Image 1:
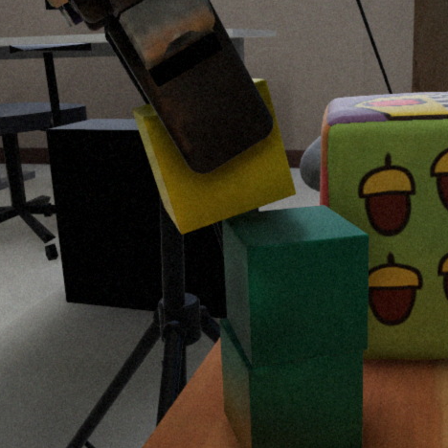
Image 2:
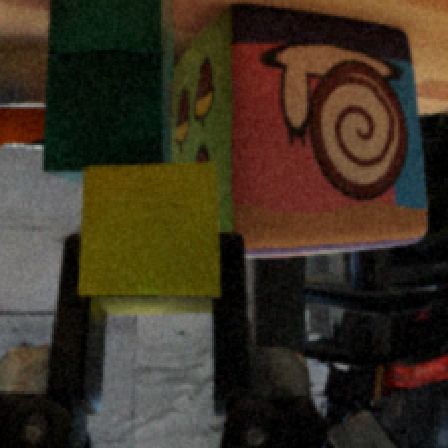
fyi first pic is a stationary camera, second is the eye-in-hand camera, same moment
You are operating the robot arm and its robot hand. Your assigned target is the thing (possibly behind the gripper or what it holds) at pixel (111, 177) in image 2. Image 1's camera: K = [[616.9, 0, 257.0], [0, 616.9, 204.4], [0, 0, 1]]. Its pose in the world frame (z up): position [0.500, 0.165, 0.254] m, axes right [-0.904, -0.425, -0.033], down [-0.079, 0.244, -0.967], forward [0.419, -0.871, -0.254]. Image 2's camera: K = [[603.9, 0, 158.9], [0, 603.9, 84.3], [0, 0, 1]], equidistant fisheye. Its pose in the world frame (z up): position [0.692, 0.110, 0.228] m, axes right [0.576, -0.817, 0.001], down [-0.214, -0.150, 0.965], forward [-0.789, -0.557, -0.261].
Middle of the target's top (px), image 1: (290, 223)
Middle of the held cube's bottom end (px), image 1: (226, 201)
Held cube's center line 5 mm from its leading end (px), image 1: (220, 183)
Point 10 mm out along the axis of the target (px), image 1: (289, 184)
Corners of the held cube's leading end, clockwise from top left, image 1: (164, 207), (263, 174), (296, 194), (181, 234)
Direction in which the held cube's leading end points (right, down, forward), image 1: [0.26, 0.92, 0.29]
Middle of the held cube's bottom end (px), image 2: (156, 186)
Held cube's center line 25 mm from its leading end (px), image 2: (156, 290)
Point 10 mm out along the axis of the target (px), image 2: (111, 215)
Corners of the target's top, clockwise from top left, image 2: (42, 170), (163, 170), (171, 182), (69, 182)
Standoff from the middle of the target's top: 0.38 cm
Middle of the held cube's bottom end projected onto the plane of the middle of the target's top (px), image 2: (156, 170)
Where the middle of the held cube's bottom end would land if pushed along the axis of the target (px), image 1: (227, 215)
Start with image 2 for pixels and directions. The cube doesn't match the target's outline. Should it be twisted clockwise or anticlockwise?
clockwise
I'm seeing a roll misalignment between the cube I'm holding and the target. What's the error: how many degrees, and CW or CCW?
2° CCW
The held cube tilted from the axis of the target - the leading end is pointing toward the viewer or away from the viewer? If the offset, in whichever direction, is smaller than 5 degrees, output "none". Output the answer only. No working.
Away
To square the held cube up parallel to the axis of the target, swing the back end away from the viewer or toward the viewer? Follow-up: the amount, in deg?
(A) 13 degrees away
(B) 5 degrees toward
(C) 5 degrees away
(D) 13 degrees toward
A
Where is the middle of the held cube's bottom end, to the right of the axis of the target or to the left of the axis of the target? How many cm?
Right, 1.12 cm
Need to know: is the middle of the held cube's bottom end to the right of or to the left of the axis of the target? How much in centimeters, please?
Right, 1.12 cm
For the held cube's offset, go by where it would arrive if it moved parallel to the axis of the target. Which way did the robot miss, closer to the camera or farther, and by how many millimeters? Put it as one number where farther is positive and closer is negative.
-14.8 mm
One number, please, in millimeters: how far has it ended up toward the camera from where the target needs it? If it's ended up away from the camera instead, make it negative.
+14.8 mm
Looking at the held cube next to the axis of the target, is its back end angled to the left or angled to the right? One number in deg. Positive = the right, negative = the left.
-1
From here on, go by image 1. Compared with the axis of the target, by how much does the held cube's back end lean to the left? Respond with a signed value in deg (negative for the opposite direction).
13
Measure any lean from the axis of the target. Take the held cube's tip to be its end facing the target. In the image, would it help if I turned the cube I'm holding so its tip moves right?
No
